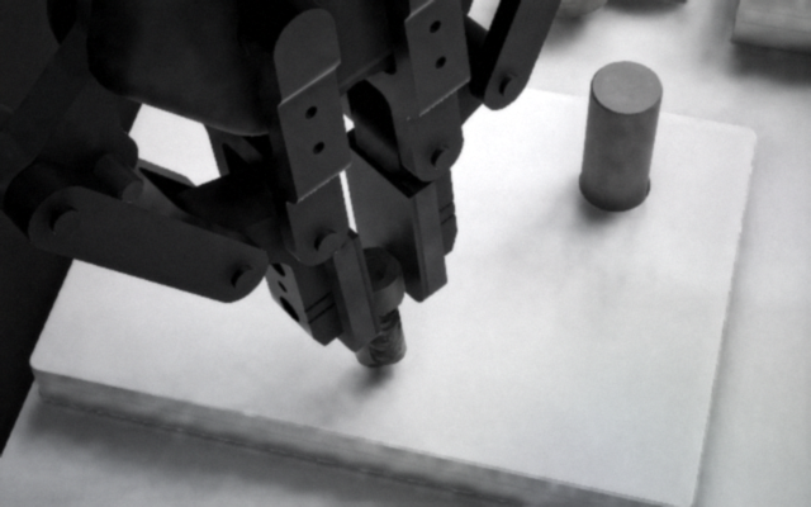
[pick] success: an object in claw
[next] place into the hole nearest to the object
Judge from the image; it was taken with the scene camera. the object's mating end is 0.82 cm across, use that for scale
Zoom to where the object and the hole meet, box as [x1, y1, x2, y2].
[280, 240, 450, 410]
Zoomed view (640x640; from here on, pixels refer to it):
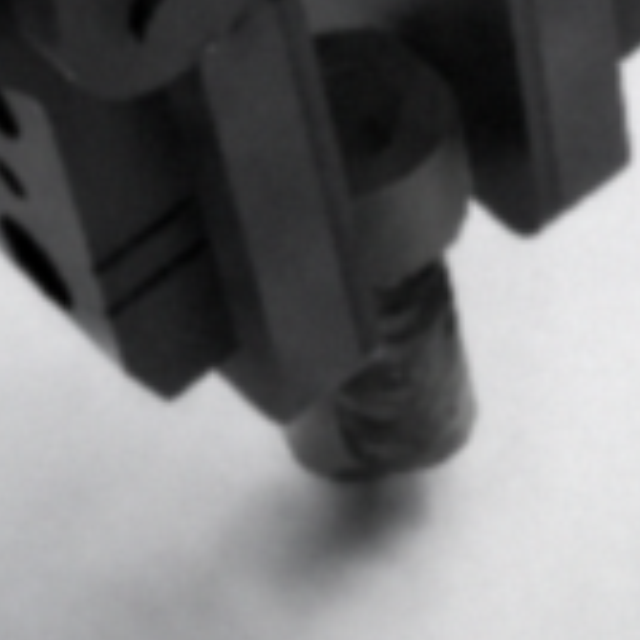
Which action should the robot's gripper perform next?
Swing the object's rear end 5.6 deg right and 7.6 deg to the near side, pivoting on its leading end. Move the object 3.3 mm left and 3.3 mm to the far side. Then guide it straight in.
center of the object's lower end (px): (409, 422)
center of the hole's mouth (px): (353, 414)
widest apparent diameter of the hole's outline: 151 px
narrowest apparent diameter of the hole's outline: 130 px
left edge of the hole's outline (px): (277, 420)
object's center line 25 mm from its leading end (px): (347, 150)
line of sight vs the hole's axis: 30.6 deg
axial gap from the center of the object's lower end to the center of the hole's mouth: 4.2 mm
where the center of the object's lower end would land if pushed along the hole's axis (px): (412, 458)
